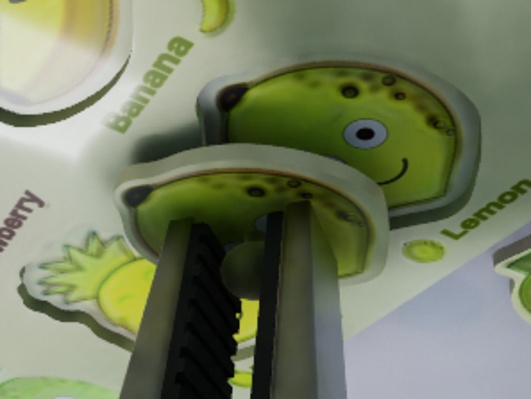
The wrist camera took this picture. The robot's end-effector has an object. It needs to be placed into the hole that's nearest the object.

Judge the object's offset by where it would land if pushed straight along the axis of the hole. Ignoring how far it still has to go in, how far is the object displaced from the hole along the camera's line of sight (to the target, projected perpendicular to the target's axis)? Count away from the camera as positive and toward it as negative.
+14.3 mm
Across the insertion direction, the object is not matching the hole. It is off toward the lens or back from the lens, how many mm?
Back from the lens, 14.3 mm.
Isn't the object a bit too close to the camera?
No
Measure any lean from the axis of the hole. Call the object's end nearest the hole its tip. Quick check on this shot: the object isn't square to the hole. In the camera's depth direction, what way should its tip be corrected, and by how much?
Away from the camera, 4.9°
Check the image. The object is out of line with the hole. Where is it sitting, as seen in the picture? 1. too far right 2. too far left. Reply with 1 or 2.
2
